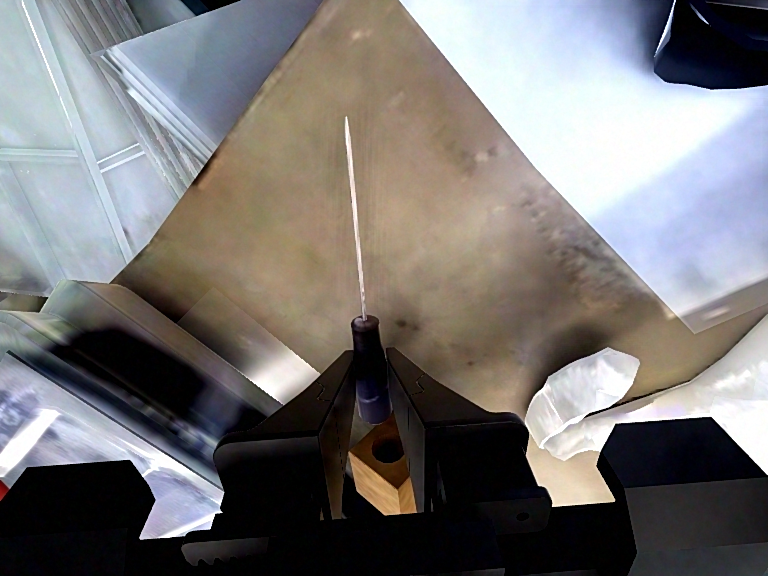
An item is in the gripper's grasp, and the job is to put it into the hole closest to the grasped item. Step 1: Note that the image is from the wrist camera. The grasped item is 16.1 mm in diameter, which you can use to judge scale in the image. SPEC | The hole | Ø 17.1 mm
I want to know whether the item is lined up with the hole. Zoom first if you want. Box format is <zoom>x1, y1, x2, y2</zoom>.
<zoom>260, 300, 440, 480</zoom>
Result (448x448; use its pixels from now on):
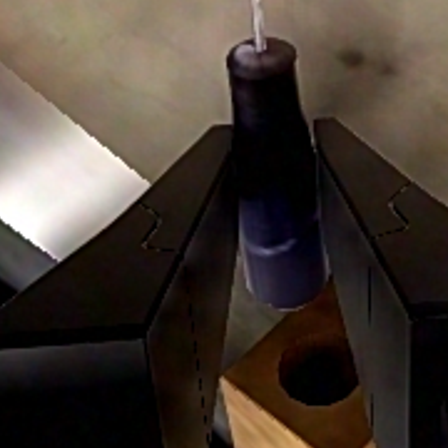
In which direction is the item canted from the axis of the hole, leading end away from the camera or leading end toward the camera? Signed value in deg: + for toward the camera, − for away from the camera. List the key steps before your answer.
If it were straight, the item would be seen about 40° from end-on
It's seen about 42° from end-on
Its back end leans 42 - 40 = 2° away from the camera, so its leading end points toward the camera
Answer: +2
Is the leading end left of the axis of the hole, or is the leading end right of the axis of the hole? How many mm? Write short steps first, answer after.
Leading end at (289, 291), hole at (320, 367)
Gap along the axis ≈ 17.6 mm
Pushed straight in, it lands at (297, 349)
Its miss has a component of 20.2 px left
Scale that way ≈ 5.02 px/mm
Offset = 20.2 / 5.02 = 4.0 mm
Answer: left, 4.0 mm
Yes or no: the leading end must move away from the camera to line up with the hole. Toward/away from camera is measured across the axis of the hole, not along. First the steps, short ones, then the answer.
Leading end at (289, 291), hole at (320, 367)
Gap along the axis ≈ 17.6 mm
Pushed straight in, it lands at (297, 349)
Its miss has a component of 21.1 px away from the camera
Scale that way ≈ 4.26 px/mm
Offset = 21.1 / 4.26 = 5.0 mm
Answer: no
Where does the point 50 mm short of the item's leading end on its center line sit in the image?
(265, 85)
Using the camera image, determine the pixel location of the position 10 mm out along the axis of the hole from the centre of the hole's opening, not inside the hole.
(316, 335)
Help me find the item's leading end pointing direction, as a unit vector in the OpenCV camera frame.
[0.07, 0.85, 0.52]
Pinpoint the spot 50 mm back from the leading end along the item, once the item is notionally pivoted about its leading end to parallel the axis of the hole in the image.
(261, 91)
